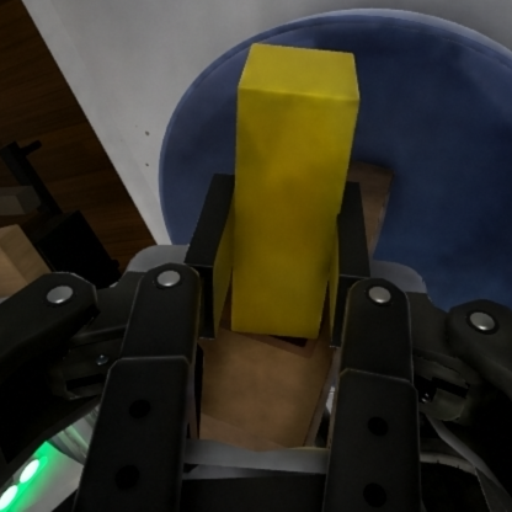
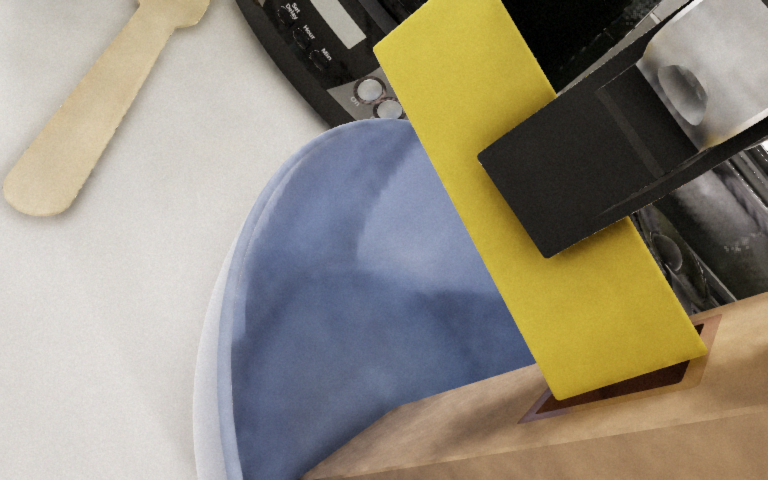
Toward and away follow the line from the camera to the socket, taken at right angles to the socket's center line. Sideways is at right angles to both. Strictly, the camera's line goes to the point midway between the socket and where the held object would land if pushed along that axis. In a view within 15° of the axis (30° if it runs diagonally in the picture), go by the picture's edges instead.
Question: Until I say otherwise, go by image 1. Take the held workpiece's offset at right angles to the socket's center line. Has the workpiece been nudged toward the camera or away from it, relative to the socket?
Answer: Toward it

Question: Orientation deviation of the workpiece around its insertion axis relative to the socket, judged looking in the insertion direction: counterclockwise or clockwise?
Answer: counterclockwise

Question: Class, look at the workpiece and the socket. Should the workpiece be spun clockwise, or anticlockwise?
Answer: clockwise

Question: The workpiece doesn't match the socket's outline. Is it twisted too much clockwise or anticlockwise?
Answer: anticlockwise

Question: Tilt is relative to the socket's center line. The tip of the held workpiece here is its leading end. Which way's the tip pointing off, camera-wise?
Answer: Away from the camera.
